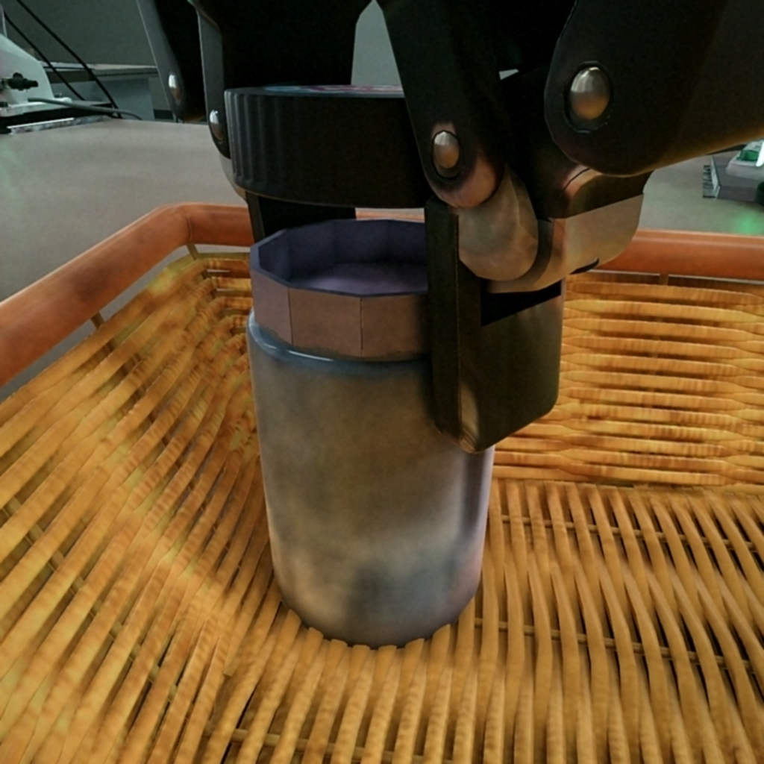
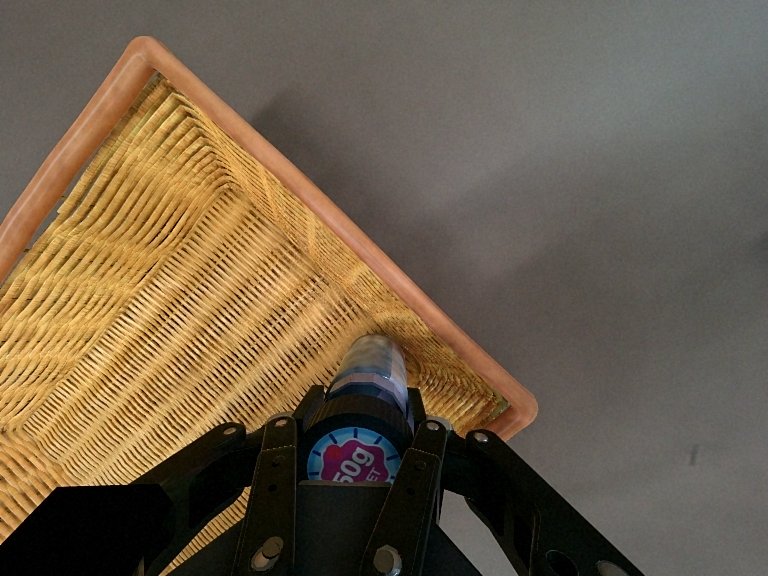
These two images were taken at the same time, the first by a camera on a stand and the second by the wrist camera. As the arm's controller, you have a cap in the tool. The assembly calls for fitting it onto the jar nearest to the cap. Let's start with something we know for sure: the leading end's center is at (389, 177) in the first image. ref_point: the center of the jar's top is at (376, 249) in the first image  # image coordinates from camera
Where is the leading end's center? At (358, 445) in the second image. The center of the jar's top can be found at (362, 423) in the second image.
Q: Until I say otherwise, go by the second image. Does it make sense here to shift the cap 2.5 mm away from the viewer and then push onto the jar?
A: Not yet. That move goes the wrong way. Shift the cap 2.5 mm toward the viewer. Then push it straight on.
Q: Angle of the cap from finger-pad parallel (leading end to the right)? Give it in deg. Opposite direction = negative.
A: 1
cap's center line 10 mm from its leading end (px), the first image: (390, 113)
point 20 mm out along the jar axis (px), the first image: (377, 128)
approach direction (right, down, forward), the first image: [-0.01, 0.87, 0.49]
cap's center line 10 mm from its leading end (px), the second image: (355, 463)
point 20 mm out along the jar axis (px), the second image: (356, 453)
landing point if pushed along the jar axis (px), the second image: (362, 427)
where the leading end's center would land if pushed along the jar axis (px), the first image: (388, 247)
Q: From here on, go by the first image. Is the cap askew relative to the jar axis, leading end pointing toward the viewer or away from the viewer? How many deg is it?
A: 2° toward
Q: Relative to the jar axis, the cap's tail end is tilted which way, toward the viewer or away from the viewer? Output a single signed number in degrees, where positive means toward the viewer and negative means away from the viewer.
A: -2
